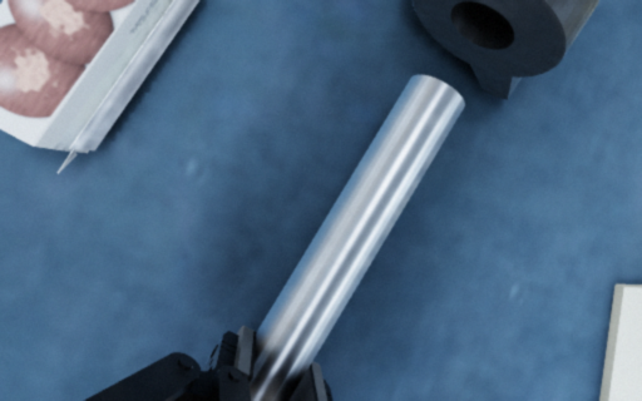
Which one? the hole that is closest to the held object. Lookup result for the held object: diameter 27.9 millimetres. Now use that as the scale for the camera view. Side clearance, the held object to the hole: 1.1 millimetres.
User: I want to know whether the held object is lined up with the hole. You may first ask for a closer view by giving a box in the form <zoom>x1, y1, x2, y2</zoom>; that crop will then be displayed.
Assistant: <zoom>280, 0, 620, 340</zoom>
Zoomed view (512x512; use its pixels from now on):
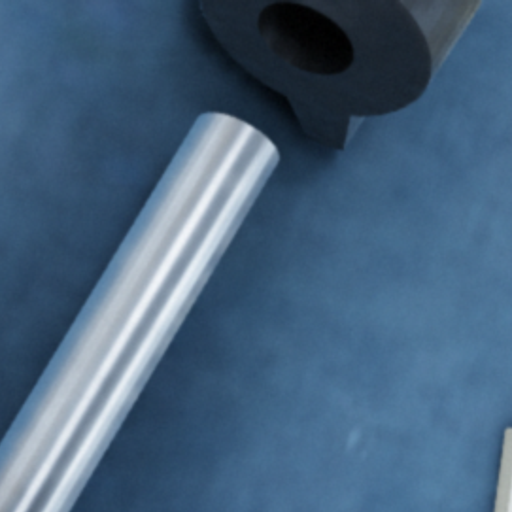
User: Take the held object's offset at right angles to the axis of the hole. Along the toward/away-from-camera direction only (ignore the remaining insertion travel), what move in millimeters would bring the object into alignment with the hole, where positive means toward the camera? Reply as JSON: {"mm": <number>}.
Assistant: {"mm": 11.0}
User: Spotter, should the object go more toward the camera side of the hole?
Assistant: Yes
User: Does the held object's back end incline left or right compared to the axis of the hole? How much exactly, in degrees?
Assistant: 2° right
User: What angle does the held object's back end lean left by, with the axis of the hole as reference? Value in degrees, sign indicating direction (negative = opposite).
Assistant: -2
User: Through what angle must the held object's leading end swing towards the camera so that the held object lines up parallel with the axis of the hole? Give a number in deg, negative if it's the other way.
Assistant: 2
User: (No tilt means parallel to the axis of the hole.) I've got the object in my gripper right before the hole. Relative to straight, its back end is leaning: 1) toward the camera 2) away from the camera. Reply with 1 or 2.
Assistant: 1
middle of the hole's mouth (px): (304,40)
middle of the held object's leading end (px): (237,140)
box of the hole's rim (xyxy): [258, 2, 353, 74]
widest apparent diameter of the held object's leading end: 92 px
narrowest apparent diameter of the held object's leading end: 37 px
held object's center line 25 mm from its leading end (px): (196,208)
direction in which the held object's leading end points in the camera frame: [0.52, -0.85, 0.05]
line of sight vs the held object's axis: 67°
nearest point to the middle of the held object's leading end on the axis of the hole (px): (246,128)
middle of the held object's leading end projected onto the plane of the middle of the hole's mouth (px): (292,56)
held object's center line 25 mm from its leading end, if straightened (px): (192,207)
